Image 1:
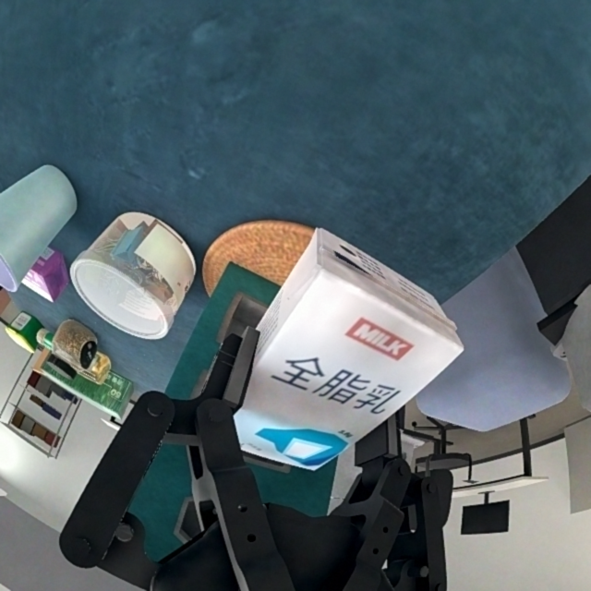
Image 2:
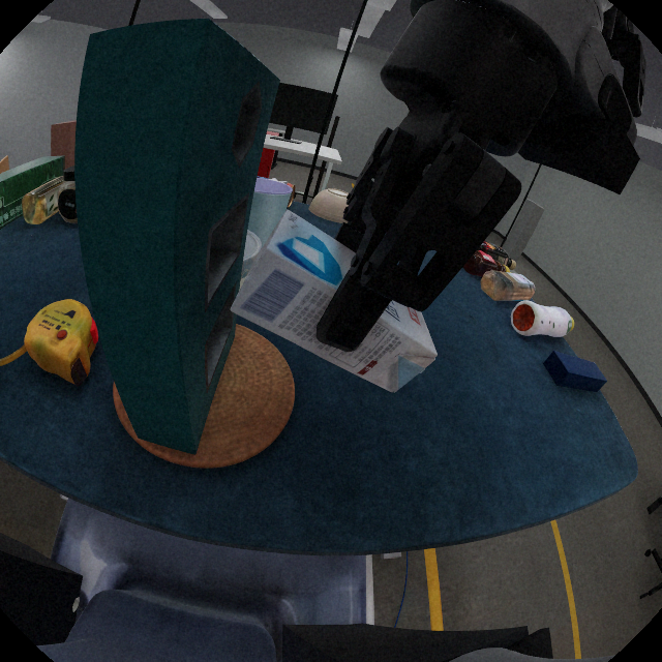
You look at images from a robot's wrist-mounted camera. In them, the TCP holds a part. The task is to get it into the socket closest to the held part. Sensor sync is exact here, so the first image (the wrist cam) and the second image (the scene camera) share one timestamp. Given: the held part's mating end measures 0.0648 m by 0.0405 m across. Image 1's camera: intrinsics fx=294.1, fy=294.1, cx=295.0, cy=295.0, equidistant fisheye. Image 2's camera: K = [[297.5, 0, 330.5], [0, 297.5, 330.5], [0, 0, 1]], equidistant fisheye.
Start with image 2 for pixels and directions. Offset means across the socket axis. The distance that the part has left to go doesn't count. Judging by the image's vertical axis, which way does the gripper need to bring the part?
Up
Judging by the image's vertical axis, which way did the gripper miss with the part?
Down
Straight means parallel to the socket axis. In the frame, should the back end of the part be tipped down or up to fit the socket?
up
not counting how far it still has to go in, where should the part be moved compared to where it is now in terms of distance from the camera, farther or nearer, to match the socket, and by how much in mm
farther, 8.8 mm
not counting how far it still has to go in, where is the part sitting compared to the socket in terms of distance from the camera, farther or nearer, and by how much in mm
nearer, 8.8 mm
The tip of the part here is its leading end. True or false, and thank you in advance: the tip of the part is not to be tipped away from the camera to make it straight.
False
